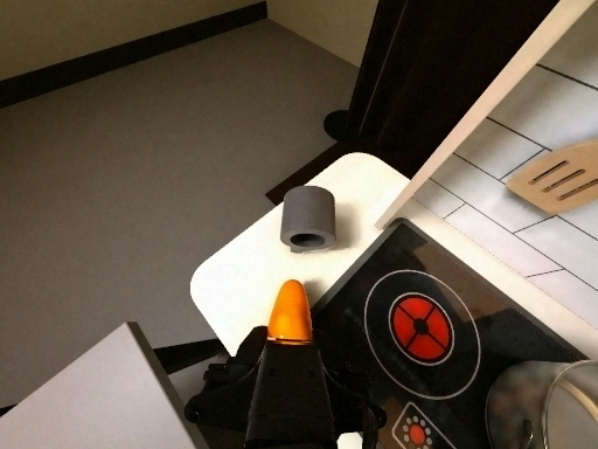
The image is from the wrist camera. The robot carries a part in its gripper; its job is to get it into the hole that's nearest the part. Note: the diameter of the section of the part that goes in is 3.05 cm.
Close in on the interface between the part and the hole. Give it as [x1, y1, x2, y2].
[180, 180, 370, 370]
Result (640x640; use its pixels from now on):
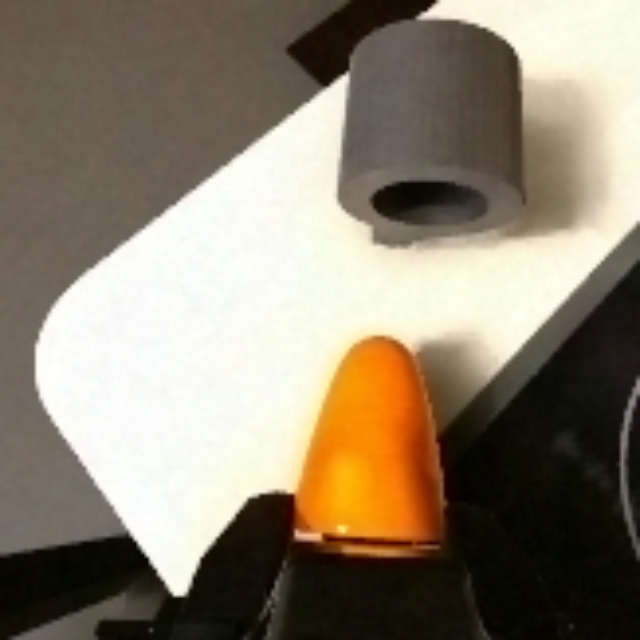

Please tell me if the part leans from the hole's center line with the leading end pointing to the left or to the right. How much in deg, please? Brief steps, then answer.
Leading end at (381, 336)
30 mm back along its center line: (372, 459)
If it were straight, that would be at (373, 459)
The difference has a component of 0.3 px to the left
At about 4.02 px/mm, that's 0.3 / 4.02 = 0.1 mm
Its tail end leans asin(0.1 / 30) = 0° that way
Final answer: 0°
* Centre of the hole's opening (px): (429, 205)
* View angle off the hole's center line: 68°
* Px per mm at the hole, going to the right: 3.6
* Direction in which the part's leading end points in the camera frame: [0.06, -0.89, 0.45]
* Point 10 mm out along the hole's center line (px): (428, 239)
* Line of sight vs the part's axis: 79°
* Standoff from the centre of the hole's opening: 33.7 mm
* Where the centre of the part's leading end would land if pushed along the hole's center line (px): (389, 218)
